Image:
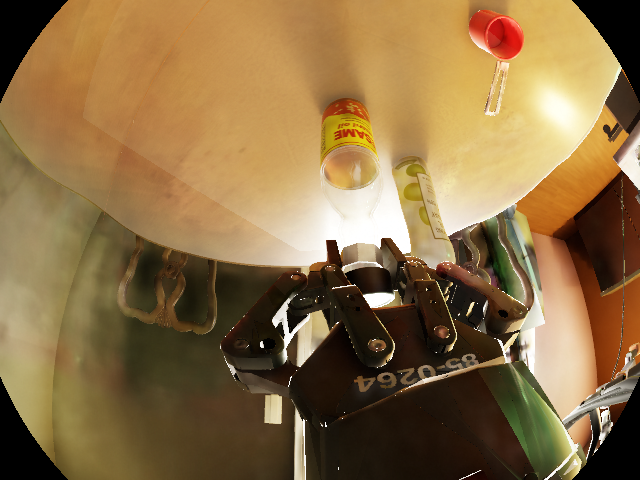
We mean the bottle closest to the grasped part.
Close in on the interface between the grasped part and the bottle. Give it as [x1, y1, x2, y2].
[310, 220, 410, 320]
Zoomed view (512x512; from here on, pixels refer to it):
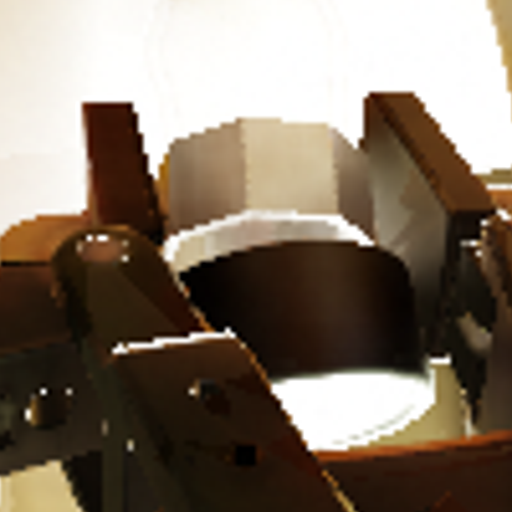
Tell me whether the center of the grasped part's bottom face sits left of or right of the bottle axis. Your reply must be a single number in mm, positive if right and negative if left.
0.7
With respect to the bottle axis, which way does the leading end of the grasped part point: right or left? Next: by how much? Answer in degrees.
Left, 5.2°
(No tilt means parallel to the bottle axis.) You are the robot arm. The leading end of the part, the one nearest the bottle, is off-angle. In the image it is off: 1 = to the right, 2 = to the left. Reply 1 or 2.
2
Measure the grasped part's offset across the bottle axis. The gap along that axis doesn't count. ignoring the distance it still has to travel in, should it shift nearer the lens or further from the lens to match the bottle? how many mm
further from the lens, 6.1 mm
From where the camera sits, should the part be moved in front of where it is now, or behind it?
behind
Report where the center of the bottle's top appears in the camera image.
(266, 259)
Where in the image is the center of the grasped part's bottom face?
(273, 297)
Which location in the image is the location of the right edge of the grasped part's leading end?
(410, 274)
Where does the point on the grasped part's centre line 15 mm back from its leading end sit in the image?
(291, 408)
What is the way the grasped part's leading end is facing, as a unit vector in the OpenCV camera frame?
[-0.07, -0.84, 0.54]
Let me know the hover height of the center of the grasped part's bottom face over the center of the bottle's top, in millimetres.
7.9 mm
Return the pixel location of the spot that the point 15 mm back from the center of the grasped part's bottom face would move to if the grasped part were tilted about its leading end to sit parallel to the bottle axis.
(280, 410)
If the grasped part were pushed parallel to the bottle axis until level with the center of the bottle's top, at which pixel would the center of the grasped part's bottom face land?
(270, 240)
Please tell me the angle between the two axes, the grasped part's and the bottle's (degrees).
5.2°
